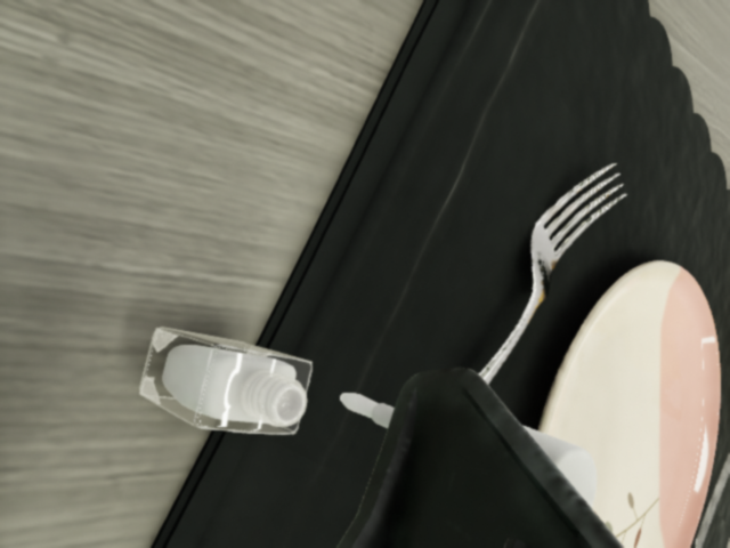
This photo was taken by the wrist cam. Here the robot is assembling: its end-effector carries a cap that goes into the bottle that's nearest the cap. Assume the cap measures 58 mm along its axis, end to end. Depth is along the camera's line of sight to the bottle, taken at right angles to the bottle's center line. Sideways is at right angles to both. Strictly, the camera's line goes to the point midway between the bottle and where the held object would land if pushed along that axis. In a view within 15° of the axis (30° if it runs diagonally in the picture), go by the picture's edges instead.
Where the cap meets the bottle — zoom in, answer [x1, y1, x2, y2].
[270, 280, 440, 450]
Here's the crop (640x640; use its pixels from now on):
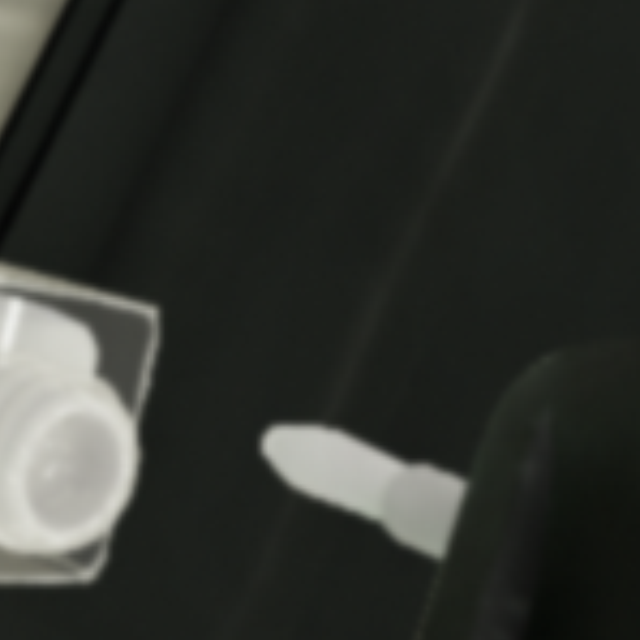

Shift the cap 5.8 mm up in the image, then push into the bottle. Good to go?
No. That move goes the wrong way. Swing the cap's back end 3 degrees up in the image and 3 degrees farther from the camera, pivoting on its leading end. Shift the cap 5.8 mm down in the image. Then guide it straight in.
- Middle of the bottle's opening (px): (76, 471)
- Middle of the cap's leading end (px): (278, 442)
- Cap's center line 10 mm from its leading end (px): (387, 491)
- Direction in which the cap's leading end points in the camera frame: [-0.62, -0.13, 0.77]
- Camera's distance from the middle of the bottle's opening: 16.3 cm
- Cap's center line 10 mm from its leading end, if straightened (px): (398, 484)
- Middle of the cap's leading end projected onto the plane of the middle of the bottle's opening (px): (111, 383)
